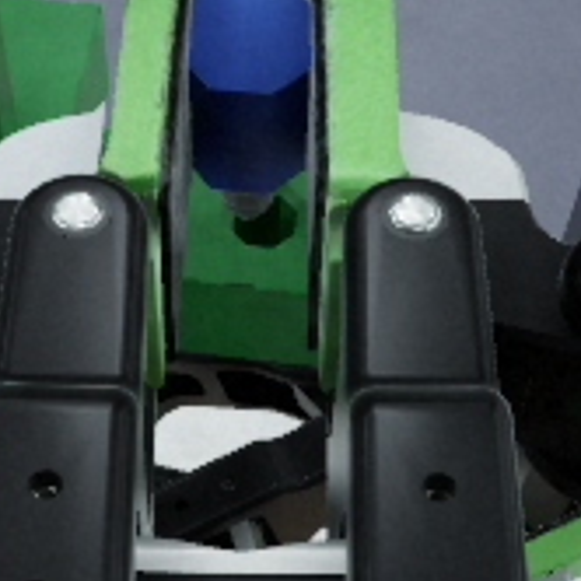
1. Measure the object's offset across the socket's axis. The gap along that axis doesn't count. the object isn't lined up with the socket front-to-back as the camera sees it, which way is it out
forward, toward the camera

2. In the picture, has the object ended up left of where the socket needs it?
Yes

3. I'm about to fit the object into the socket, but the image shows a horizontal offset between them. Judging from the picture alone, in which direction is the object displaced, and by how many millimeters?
Left, 2 mm.

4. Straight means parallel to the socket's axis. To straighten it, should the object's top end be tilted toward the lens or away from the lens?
Away from the lens, 5 degrees.

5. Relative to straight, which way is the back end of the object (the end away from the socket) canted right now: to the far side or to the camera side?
Camera side
